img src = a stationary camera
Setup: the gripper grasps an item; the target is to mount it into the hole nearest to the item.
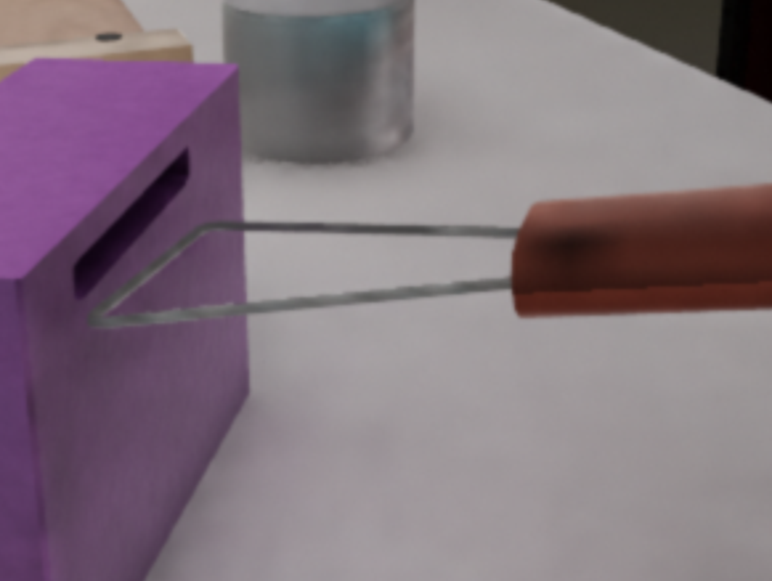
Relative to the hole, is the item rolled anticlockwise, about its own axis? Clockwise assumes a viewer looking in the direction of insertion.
No

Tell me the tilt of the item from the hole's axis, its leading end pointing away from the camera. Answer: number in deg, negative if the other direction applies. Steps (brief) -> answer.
If it were straight, the item would be seen about 71° from end-on
It's seen about 66° from end-on
Its back end leans 71 - 66 = 5° nearer to the camera, so its leading end points further from the camera
Final answer: +5
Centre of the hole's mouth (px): x=137, y=218
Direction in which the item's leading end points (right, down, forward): [-0.90, 0.07, 0.42]
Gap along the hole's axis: 2.4 mm
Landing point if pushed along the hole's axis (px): x=128, y=268
